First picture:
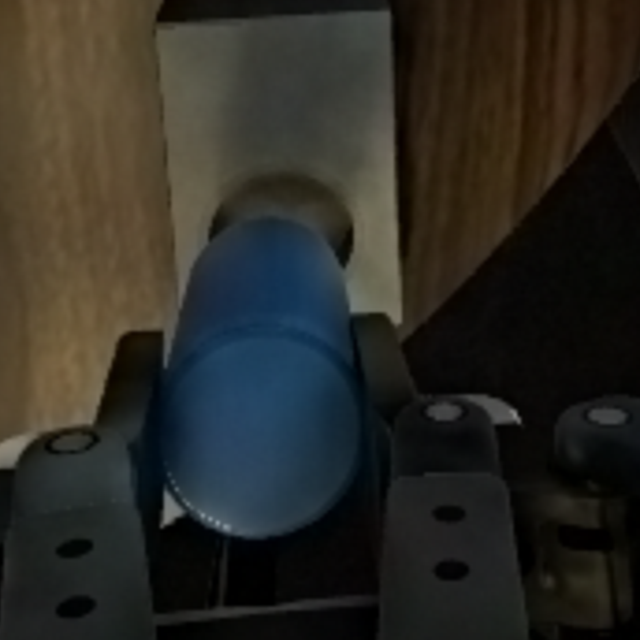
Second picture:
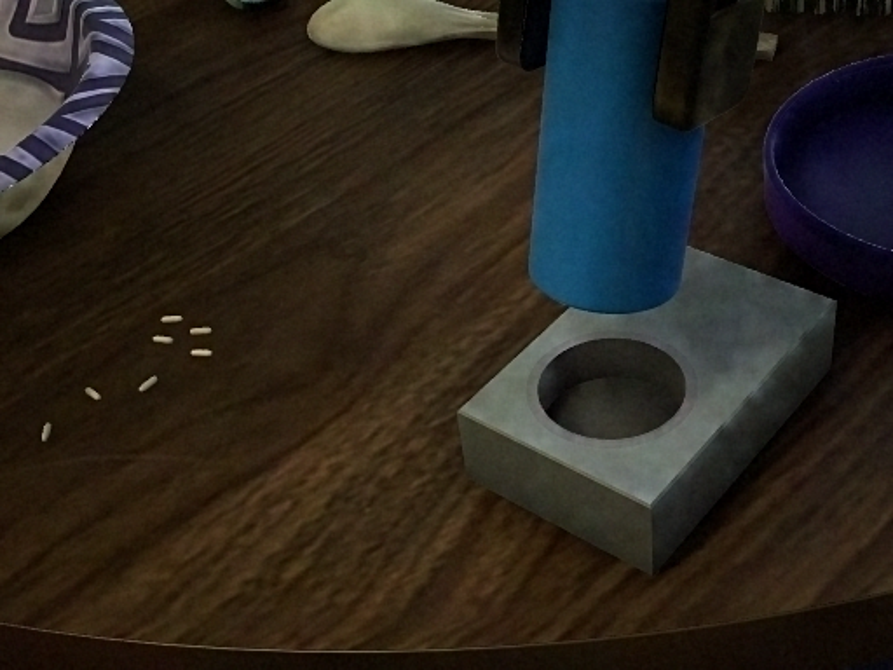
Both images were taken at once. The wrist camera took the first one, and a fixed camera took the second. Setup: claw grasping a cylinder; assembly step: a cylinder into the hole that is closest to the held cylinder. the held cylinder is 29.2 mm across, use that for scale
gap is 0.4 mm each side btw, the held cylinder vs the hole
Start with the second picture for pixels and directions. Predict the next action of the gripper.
Tilt the cylinder's back end 9 degrees left and 9 degrees closer to the camera, pivoting on its leading end. Shift the cylinder 3 mm closer to the camera. Then push it straight in.
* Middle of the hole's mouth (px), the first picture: (281, 239)
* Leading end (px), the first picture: (266, 293)
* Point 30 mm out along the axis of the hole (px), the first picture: (279, 317)
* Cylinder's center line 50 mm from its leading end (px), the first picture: (262, 404)
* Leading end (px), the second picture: (603, 277)
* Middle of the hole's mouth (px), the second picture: (611, 386)
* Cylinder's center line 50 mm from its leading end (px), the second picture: (634, 25)
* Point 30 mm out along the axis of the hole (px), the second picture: (605, 270)
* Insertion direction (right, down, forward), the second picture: [0.12, 0.75, 0.65]
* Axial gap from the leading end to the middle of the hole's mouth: 26 mm
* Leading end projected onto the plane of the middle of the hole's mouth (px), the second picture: (608, 375)
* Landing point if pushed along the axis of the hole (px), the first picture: (269, 228)
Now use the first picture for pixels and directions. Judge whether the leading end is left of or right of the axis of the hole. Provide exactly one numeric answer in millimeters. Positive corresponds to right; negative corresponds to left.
-3
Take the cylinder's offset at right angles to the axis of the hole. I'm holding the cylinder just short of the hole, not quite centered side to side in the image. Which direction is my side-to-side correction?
Rightward.
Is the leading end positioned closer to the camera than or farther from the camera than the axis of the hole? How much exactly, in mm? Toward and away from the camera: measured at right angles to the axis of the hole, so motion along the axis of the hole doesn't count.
Closer, 2 mm
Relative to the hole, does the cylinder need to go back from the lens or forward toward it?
Back from the lens, 2 mm.
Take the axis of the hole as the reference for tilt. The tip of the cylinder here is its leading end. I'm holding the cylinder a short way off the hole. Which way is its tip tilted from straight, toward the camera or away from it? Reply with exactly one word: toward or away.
away
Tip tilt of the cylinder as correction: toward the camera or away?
As correction, the tip should be tilted 12° toward the camera.
